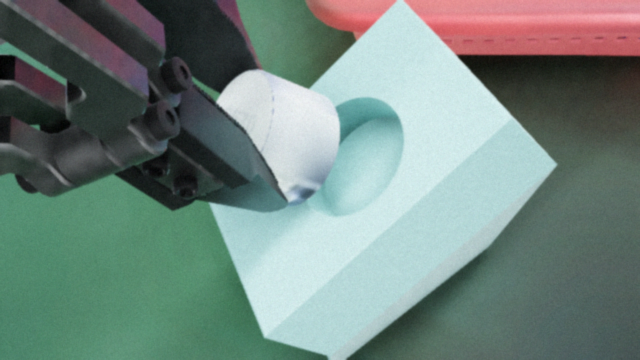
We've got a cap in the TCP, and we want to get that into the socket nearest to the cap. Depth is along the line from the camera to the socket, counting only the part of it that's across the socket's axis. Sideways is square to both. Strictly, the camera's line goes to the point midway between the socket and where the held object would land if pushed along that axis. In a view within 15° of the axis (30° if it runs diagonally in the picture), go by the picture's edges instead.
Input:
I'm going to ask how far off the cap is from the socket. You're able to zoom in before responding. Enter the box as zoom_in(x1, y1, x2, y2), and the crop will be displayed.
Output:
zoom_in(200, 30, 490, 320)
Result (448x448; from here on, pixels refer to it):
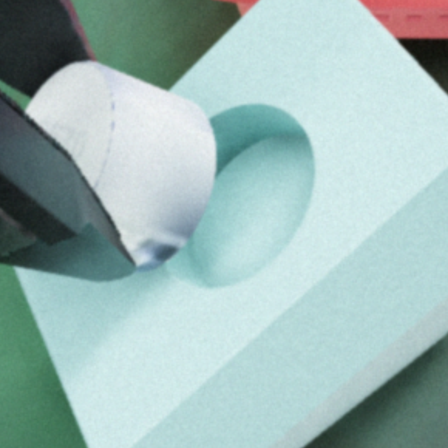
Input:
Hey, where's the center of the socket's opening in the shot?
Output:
(228, 193)
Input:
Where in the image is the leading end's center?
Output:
(155, 185)
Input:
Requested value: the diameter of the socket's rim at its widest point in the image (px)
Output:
199
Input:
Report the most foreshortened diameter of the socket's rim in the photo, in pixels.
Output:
145
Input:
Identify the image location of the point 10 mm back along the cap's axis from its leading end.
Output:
(110, 169)
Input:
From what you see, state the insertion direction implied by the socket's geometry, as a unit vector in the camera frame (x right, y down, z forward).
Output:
[0.60, 0.35, 0.72]
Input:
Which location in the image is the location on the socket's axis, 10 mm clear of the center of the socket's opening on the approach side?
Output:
(194, 171)
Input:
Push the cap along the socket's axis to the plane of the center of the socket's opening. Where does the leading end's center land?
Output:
(178, 200)
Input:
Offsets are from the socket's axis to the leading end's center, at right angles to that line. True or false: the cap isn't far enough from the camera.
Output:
False
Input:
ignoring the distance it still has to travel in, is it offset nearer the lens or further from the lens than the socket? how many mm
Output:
further from the lens, 9.6 mm
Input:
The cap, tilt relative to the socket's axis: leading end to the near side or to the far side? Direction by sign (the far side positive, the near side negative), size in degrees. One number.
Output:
-7
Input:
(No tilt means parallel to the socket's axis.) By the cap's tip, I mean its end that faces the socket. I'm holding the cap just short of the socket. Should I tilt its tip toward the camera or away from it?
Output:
Away from the camera.
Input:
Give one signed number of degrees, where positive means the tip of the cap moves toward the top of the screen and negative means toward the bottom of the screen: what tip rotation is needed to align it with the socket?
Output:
-9
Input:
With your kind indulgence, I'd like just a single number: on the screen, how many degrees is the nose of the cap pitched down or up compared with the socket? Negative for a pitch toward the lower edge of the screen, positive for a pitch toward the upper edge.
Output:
+9°
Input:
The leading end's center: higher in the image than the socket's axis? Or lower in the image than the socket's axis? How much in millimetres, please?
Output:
5.7 mm lower
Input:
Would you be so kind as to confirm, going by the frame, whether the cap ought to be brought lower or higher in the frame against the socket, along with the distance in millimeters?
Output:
Higher, 5.7 mm
